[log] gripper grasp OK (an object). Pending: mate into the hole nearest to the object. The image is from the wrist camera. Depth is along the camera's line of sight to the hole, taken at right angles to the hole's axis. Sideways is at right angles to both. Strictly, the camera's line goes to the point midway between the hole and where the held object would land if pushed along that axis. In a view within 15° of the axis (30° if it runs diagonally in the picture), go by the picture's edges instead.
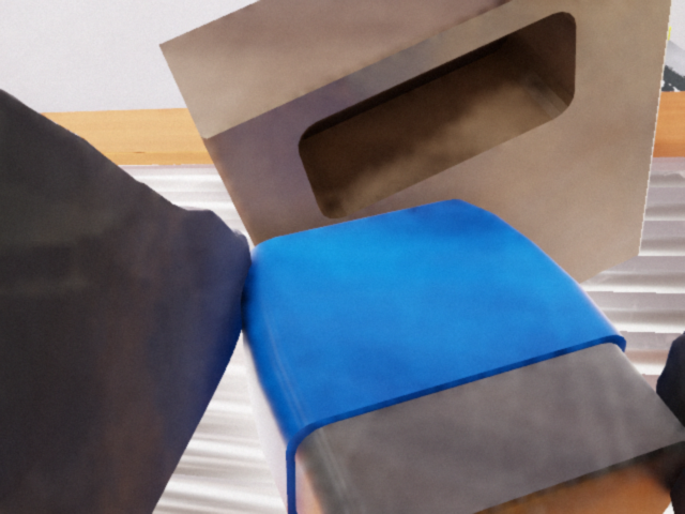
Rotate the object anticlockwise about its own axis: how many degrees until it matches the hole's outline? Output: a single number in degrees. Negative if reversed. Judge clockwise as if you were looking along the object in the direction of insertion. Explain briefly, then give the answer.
Across its leading end, its midline runs from [243, 283] to [461, 232]
Matched to the hole, that would run from [250, 307] to [460, 207]
So it's rolled about 17° clockwise
So: 17
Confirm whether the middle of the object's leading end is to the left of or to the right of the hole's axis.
Left
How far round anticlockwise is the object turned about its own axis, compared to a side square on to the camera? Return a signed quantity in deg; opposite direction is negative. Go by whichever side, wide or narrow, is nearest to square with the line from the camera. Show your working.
Across its leading end, its midline runs from [243, 283] to [461, 232]
Square to the camera, that would run from [256, 317] to [457, 196]
So it's rolled about 25° clockwise
So: -25
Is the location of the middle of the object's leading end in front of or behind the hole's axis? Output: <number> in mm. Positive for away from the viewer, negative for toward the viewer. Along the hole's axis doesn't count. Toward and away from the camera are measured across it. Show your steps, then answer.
Leading end at [356, 256], hole at [444, 120]
Gap along the axis ≈ 10.0 mm
Pushed straight in, it lands at [333, 215]
Its miss has a component of 15.9 px away from the viewer
Scale that way ≈ 4.16 px/mm
Offset = 15.9 / 4.16 = 3.8 mm
So: 3.8
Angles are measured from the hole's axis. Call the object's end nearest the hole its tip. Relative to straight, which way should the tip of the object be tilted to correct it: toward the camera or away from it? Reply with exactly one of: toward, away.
toward
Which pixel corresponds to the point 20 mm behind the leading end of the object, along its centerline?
[410, 345]
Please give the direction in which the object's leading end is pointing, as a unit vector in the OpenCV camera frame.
[-0.36, -0.62, 0.70]
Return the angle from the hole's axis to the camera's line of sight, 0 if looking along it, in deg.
48
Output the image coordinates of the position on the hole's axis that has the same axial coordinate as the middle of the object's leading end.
[475, 159]
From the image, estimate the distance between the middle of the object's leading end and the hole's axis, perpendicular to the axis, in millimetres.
23.6
